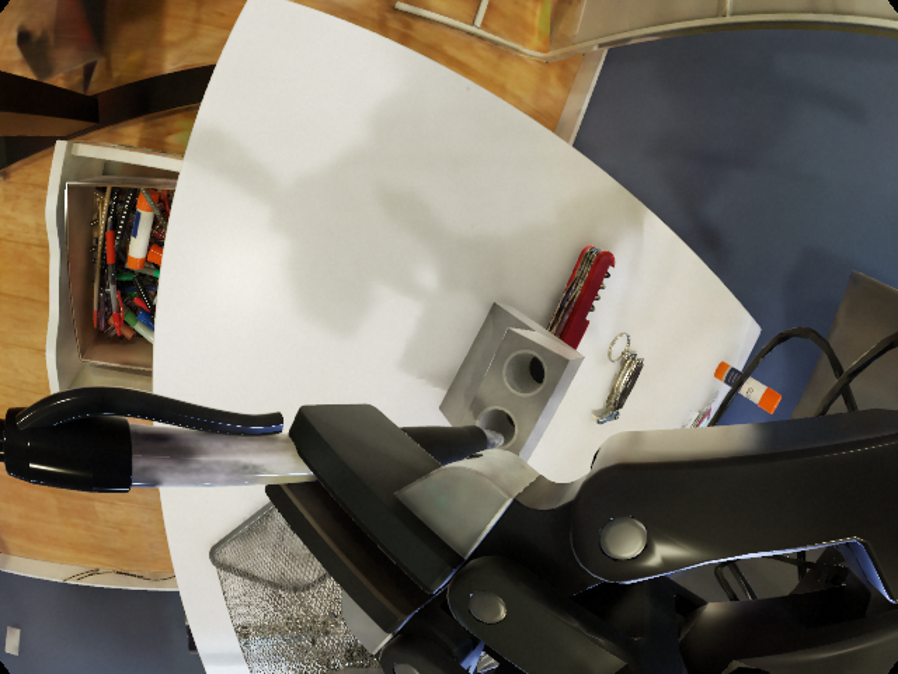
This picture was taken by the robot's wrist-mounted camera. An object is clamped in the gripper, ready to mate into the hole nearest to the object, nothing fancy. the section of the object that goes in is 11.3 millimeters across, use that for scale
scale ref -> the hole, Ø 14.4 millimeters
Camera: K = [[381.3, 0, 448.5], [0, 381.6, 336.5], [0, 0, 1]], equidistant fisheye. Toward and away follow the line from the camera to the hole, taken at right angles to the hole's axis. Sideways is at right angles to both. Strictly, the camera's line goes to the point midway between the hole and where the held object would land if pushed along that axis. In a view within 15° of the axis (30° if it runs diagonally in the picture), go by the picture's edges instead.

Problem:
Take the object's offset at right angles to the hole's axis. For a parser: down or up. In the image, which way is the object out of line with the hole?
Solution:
down

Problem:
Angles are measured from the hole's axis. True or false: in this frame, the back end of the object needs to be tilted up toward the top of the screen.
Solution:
False
